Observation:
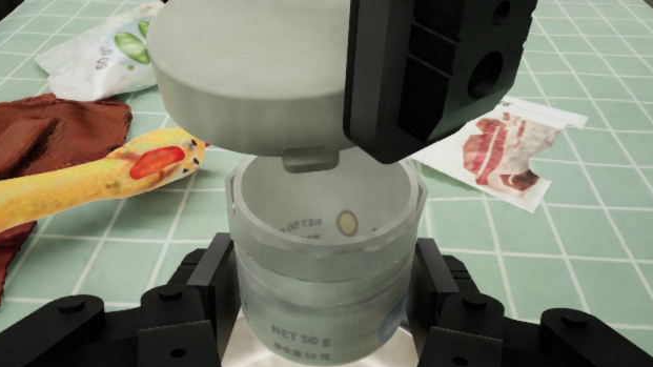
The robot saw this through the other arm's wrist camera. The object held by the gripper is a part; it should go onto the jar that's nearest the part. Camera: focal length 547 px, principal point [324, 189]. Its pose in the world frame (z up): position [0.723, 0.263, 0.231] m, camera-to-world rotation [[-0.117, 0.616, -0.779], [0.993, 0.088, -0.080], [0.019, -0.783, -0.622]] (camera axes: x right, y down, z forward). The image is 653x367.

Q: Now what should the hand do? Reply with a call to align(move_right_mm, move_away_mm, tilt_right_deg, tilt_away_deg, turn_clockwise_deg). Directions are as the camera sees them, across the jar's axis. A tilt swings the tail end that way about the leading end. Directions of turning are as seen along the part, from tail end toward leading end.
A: align(5.9, 11.4, 4, 5, 0)
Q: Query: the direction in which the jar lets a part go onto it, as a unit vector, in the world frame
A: [0.00, 0.00, -1.00]
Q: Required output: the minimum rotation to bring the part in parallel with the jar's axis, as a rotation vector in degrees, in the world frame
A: [-3, -5, 0]
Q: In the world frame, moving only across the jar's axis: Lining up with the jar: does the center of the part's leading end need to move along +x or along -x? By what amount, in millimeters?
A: -x, 12.1 mm
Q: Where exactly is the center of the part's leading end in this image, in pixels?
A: [299, 75]
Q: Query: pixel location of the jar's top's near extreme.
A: [327, 246]
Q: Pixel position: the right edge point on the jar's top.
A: [418, 181]
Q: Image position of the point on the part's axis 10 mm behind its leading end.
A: [295, 27]
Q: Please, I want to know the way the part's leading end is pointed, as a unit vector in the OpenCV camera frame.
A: [0.05, 0.72, 0.69]
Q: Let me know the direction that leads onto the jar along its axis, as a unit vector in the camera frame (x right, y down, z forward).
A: [-0.02, 0.78, 0.62]
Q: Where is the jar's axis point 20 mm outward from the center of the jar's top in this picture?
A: [328, 110]
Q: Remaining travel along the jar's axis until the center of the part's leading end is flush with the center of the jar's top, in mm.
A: 34.2 mm
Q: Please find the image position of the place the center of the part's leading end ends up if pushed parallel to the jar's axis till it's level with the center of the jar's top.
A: [301, 210]
